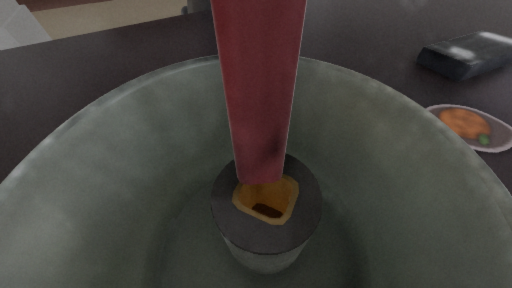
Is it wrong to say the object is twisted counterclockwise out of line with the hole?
No
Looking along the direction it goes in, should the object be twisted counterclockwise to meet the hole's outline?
No.
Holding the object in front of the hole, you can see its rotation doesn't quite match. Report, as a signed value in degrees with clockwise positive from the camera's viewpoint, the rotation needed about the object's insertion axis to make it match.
+31 degrees
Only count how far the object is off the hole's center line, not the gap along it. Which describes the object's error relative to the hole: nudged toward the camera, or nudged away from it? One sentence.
It's nudged away from the camera.
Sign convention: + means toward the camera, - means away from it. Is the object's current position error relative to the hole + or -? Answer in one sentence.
The error is -.
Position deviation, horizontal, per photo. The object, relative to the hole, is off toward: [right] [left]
Left
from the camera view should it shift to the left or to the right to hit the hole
to the right
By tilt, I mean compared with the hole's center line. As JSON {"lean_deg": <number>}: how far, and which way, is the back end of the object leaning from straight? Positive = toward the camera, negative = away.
{"lean_deg": -3}
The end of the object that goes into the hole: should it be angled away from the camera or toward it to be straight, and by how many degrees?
Away from the camera, 3°
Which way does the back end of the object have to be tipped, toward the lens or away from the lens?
Toward the lens
